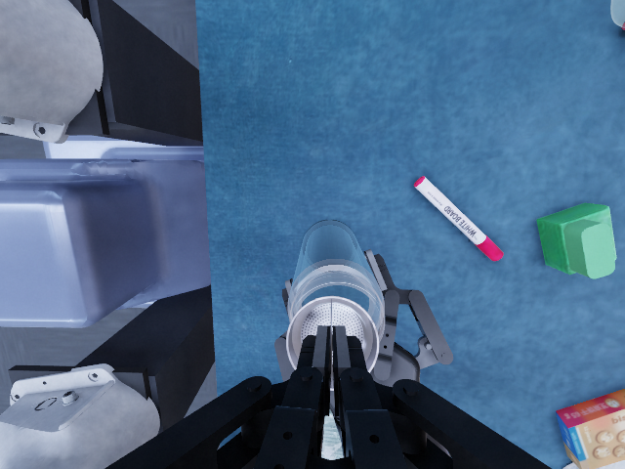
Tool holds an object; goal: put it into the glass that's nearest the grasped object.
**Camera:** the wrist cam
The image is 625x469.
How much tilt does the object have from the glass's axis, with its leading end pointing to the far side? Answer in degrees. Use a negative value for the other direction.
16
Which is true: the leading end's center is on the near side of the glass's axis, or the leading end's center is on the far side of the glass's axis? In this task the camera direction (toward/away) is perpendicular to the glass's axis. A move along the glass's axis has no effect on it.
Near side
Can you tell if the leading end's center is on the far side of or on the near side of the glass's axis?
Near side
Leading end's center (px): (331, 334)
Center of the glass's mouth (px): (337, 325)
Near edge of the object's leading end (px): (328, 299)
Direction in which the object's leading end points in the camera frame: [0.06, 0.05, 1.00]
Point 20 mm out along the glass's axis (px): (339, 344)
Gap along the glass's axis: 13.8 mm
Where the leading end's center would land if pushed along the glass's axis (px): (331, 322)
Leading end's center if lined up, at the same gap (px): (338, 337)
